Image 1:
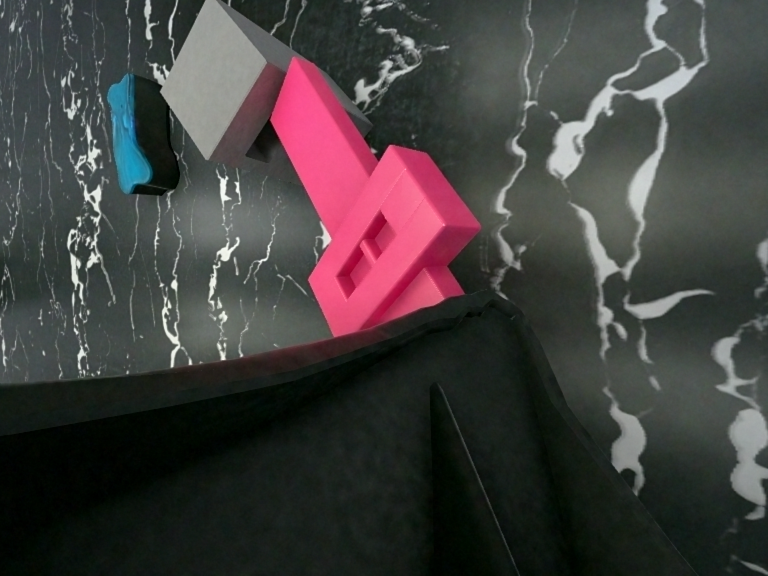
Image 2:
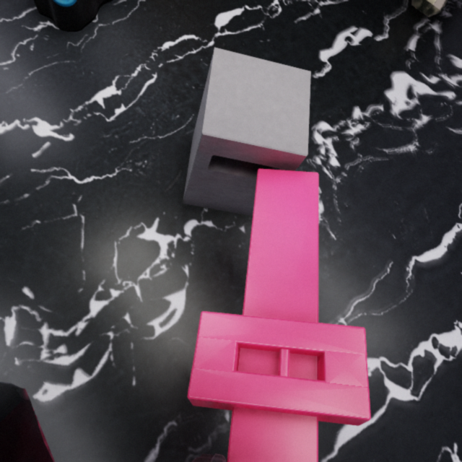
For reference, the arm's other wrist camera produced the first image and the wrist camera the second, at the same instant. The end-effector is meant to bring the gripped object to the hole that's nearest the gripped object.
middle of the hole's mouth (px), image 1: (276, 131)
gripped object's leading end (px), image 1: (291, 92)
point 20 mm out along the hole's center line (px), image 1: (302, 164)
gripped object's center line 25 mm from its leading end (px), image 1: (316, 135)
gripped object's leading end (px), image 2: (287, 176)
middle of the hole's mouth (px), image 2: (243, 169)
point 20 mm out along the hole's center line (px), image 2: (238, 211)
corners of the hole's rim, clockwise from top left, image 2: (212, 154), (280, 168), (270, 181), (207, 169)
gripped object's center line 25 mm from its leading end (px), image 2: (284, 226)
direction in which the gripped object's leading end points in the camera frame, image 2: [0.12, -0.84, 0.52]
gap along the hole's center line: 4 mm
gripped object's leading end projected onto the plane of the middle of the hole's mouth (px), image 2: (287, 168)
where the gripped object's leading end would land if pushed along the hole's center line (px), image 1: (285, 85)
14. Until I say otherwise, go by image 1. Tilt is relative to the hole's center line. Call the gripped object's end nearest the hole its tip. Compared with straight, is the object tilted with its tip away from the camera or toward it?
It's tilted with its tip away from the camera.
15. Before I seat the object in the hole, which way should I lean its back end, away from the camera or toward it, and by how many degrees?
Away from the camera, by 9 degrees.
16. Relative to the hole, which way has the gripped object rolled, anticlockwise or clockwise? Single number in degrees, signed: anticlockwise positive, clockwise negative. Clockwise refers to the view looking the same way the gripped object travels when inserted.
16
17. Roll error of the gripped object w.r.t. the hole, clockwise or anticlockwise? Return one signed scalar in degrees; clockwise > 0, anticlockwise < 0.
-16
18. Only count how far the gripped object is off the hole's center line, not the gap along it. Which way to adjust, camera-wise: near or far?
Far.
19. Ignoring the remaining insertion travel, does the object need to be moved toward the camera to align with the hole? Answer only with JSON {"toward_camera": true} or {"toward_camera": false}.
{"toward_camera": false}
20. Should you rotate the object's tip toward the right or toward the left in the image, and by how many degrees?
Toward the left, 7°
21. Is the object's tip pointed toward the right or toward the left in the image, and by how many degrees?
Toward the right, 7°
